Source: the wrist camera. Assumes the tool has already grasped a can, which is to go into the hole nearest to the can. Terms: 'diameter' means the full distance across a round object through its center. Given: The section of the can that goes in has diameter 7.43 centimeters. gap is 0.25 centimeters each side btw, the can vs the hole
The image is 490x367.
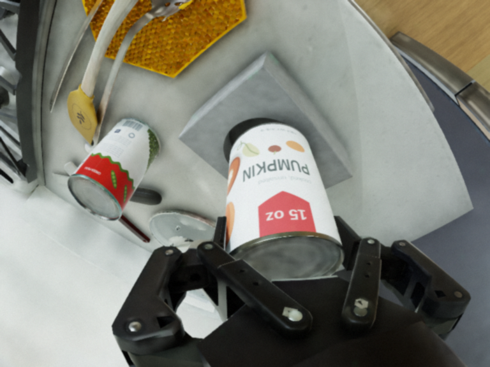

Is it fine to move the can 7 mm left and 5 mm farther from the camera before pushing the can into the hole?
Not yet. Tilt the can's tail end 10° left and 4° farther from the camera, pivoting on its leading end. Then make that move, and slide it straight in.
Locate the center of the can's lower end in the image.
[270, 157]
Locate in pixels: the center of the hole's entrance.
[263, 153]
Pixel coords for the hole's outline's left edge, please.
[222, 146]
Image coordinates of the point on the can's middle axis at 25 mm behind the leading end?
[272, 175]
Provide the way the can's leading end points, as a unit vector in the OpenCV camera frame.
[-0.01, -0.68, 0.74]
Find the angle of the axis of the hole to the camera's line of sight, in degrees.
39
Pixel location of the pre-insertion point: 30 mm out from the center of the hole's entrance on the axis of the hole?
[259, 174]
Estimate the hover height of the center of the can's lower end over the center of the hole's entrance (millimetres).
11
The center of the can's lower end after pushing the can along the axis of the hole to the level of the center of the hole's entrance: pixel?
[271, 150]
